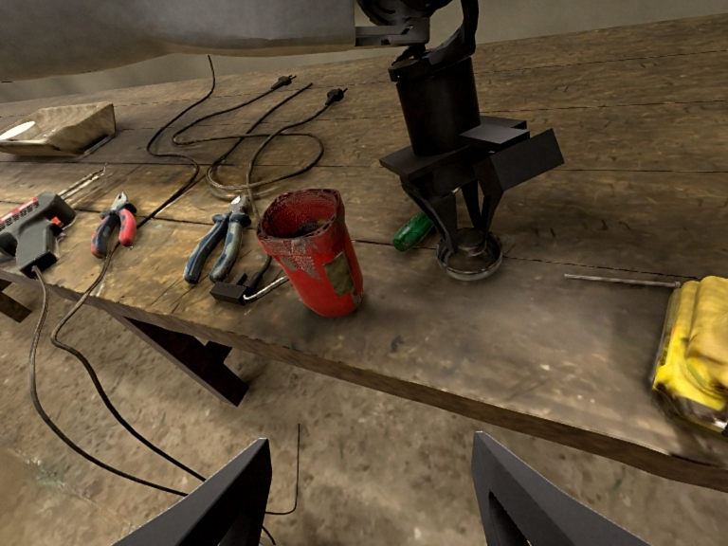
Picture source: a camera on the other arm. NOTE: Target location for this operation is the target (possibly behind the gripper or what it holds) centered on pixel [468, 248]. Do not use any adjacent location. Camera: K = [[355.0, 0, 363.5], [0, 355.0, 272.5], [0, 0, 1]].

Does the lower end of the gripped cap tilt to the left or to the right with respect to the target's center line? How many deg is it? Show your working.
Lower end at (469, 246)
10 mm back along its center line: (468, 238)
If it were straight, that would be at (469, 238)
The difference has a component of 0.6 px to the left
At about 1.1 px/mm, that's 0.6 / 1.1 = 0.5 mm
Its top leans asin(0.5 / 10) = 3° that way, so its lower end points to the right
So: 3 deg right
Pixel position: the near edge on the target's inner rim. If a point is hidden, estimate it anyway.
(469, 271)
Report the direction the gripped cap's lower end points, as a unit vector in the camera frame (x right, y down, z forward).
[0.27, 0.71, 0.65]
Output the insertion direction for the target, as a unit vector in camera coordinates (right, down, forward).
[0.23, 0.66, 0.72]
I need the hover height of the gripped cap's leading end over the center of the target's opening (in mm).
2.6
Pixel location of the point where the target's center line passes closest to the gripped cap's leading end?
(468, 246)
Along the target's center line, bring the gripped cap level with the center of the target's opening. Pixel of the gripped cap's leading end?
(469, 247)
